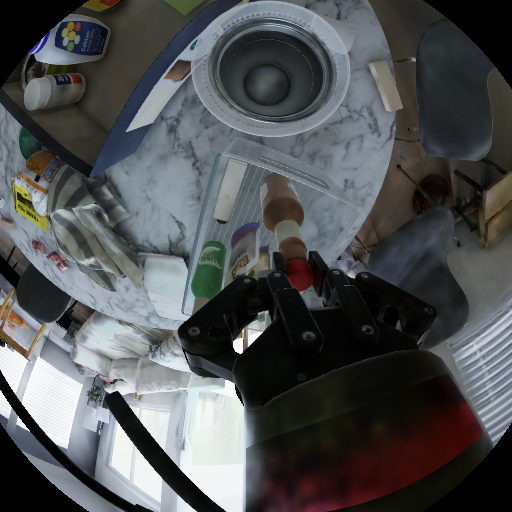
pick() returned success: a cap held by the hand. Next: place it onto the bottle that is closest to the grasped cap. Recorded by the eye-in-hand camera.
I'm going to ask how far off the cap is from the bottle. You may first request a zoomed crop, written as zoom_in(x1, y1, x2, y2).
zoom_in(250, 220, 350, 320)
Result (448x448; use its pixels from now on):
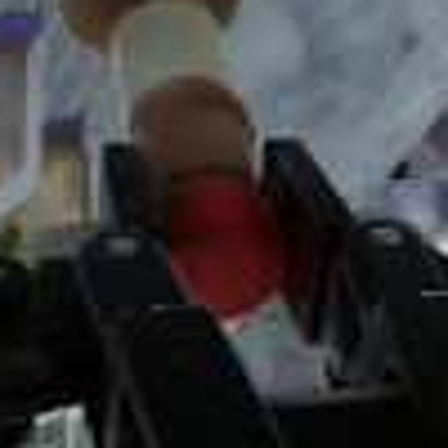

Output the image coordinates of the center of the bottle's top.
(203, 209)

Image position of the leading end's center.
(205, 228)

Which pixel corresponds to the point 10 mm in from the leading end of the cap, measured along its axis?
(213, 269)

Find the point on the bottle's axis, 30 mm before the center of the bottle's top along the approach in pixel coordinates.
(227, 335)

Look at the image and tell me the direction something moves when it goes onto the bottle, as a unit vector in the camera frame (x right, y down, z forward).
[0.00, -0.65, 0.76]

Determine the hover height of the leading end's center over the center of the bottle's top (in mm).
6.7 mm

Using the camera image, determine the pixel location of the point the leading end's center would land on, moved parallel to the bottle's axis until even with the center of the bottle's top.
(200, 203)

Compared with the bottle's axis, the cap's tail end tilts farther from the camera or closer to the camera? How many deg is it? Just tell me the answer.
Farther, 0.6°

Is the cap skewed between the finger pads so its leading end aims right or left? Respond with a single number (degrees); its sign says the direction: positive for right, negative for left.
+1.0

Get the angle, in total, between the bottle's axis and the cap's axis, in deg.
0.6°
